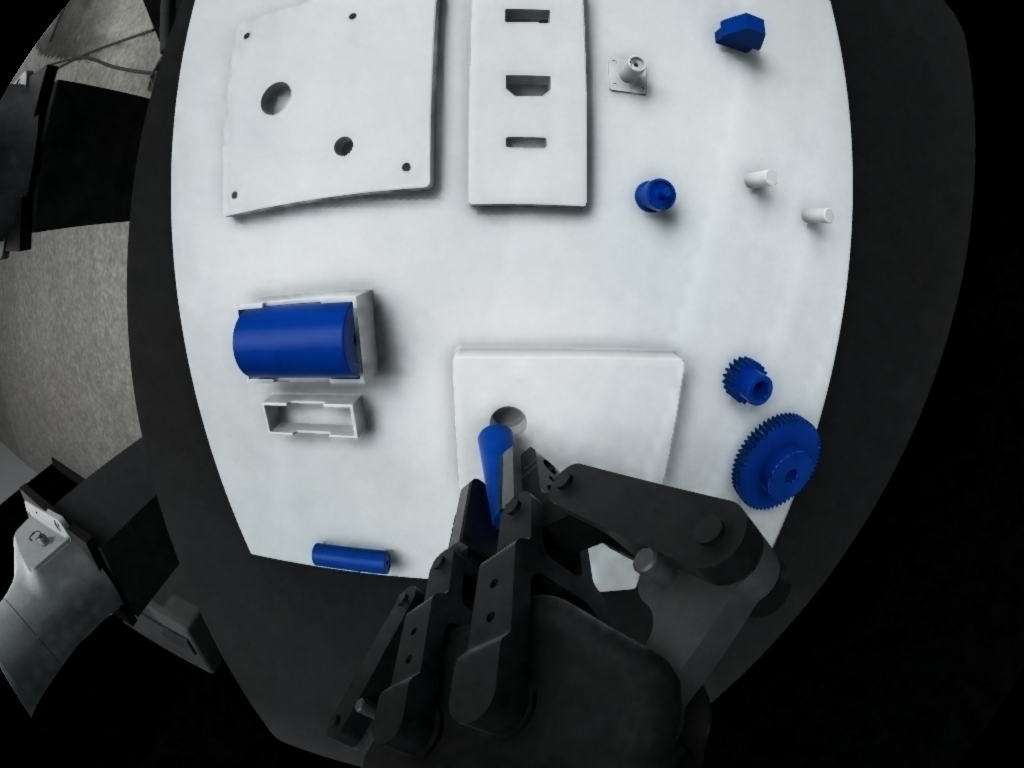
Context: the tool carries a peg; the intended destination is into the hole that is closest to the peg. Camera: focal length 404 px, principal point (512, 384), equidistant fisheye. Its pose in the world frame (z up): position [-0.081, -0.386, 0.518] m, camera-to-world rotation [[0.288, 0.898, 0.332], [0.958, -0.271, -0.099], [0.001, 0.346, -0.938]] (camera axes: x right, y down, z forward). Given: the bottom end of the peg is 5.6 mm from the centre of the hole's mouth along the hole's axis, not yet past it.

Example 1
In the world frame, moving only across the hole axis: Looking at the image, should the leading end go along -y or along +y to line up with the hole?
+y
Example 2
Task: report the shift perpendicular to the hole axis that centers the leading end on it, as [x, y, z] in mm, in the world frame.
[-2.8, 6.7, 0.0]
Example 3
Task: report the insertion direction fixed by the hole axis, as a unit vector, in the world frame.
[0.00, 0.00, -1.00]
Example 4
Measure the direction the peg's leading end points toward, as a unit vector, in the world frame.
[-0.20, -0.12, -0.97]
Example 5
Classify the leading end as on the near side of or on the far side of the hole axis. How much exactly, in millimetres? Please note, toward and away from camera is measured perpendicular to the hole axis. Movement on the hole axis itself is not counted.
Far side, 4.9 mm
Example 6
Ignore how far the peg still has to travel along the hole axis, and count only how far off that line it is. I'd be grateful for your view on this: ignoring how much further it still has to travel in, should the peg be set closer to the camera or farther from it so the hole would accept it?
closer
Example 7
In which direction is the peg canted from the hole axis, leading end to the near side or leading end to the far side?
Near side
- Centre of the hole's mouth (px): (508, 423)
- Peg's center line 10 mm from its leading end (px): (499, 452)
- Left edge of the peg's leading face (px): (477, 439)
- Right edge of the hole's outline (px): (526, 424)
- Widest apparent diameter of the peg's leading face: 36 px
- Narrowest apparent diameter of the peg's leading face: 29 px
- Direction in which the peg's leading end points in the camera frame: [-0.17, -0.49, 0.86]
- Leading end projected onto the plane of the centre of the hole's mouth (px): (496, 432)
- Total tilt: 14 degrees
